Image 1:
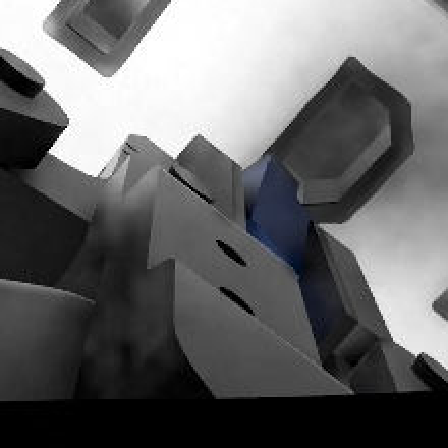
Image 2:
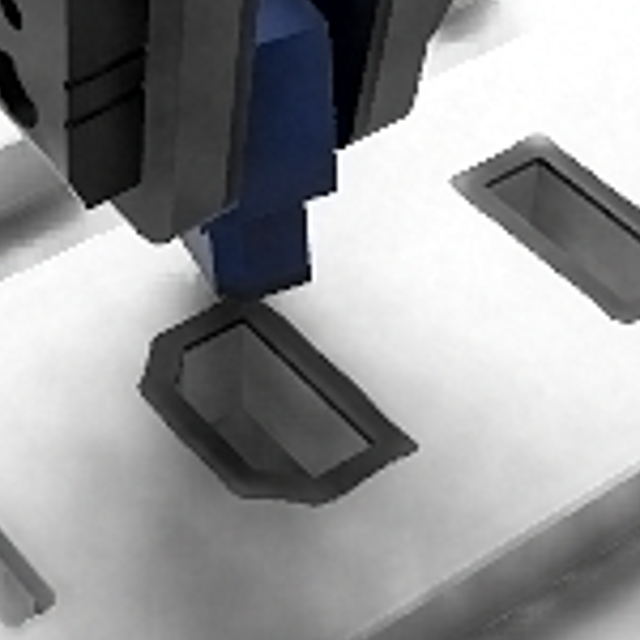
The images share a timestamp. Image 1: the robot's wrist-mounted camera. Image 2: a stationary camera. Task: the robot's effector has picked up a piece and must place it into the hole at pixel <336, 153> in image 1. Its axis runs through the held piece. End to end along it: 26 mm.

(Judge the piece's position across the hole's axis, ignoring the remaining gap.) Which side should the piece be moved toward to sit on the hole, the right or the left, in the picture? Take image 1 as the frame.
right
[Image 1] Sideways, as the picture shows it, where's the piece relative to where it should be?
Too far left
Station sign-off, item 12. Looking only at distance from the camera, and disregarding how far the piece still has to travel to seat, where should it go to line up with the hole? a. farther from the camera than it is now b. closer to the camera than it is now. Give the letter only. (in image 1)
b
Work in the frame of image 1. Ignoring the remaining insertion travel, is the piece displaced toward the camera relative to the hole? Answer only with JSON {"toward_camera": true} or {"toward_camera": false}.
{"toward_camera": false}
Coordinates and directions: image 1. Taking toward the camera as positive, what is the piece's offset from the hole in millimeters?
-7.5 mm
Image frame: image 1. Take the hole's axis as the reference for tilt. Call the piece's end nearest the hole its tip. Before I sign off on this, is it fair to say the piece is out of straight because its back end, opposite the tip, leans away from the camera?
Yes
